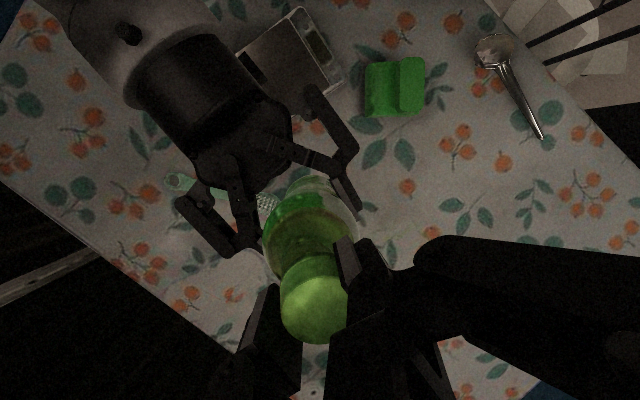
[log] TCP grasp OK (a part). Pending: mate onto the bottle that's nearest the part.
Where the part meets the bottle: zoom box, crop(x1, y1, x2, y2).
crop(260, 190, 420, 350)
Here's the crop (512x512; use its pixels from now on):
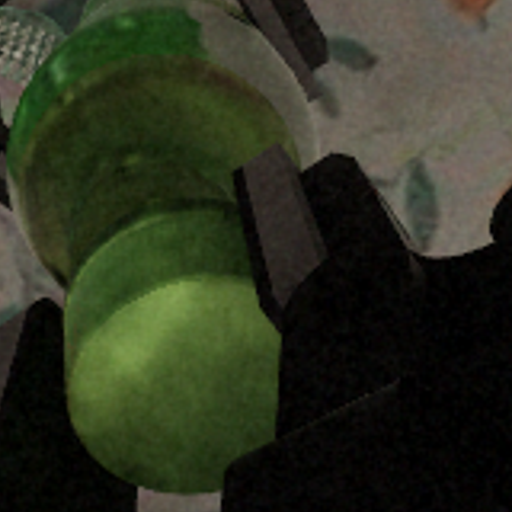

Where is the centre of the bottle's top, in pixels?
(154,283)

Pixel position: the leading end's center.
(185,302)

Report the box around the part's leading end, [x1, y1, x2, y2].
[63, 195, 304, 401]

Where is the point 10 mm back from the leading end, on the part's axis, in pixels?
(195,354)

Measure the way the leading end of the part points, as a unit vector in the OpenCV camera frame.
[-0.12, -0.34, 0.93]

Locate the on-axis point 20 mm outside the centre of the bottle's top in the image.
(148,350)

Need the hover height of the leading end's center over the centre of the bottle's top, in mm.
18.3

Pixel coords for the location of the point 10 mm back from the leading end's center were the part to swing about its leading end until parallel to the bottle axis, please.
(185,340)

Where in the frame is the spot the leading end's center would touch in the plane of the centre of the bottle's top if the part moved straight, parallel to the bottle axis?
(186,246)

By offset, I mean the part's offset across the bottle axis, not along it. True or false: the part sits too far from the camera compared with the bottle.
False

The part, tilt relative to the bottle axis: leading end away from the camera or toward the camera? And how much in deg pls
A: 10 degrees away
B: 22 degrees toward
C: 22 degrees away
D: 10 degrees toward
D

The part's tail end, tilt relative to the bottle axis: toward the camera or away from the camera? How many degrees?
10 degrees away

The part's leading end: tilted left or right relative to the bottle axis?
Left
